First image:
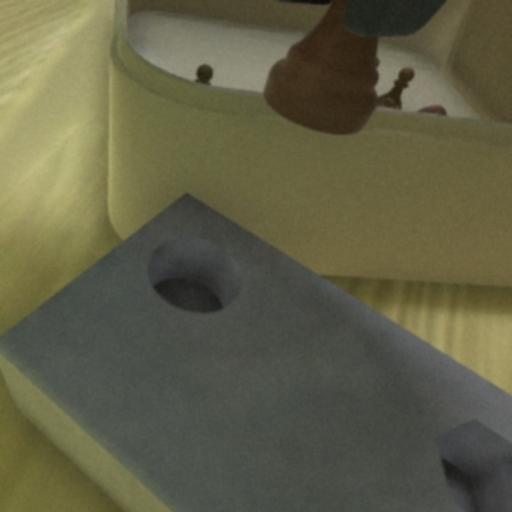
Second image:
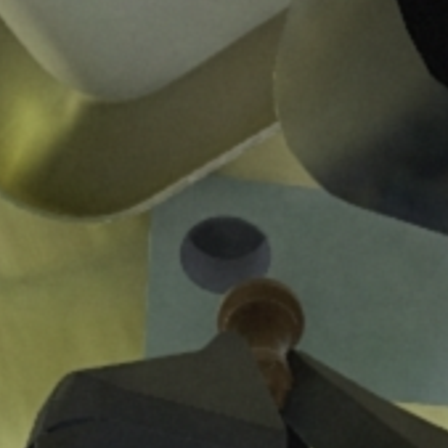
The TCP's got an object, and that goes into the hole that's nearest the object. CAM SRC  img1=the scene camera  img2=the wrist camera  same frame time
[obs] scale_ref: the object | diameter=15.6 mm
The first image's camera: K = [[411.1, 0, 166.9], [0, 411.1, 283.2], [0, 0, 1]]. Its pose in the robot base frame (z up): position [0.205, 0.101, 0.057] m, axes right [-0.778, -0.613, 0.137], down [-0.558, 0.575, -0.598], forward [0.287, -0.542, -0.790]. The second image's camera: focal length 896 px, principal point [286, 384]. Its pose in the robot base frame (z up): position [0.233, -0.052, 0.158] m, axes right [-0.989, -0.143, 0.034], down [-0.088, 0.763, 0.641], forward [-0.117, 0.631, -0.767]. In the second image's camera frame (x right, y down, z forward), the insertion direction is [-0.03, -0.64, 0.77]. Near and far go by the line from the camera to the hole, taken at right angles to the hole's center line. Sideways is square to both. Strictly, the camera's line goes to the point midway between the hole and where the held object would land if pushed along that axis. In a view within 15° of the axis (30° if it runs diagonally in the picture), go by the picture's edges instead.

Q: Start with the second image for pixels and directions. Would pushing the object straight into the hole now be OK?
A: No. Swing the object's back end 8° away from the camera, pivoting on its leading end. Move the object 7.0 mm left and 9.3 mm away from the camera. Then push it straight in.
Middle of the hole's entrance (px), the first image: [195, 272]
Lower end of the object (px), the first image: [312, 110]
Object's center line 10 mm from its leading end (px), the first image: [346, 34]
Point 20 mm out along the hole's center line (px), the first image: [218, 197]
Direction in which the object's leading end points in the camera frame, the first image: [-0.19, 0.68, 0.70]
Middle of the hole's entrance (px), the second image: [225, 256]
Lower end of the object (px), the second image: [260, 315]
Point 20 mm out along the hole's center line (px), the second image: [223, 310]
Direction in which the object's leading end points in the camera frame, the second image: [-0.02, -0.53, 0.84]
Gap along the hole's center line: 34.6 mm
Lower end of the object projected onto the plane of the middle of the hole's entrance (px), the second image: [258, 218]
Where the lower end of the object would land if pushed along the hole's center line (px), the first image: [244, 261]
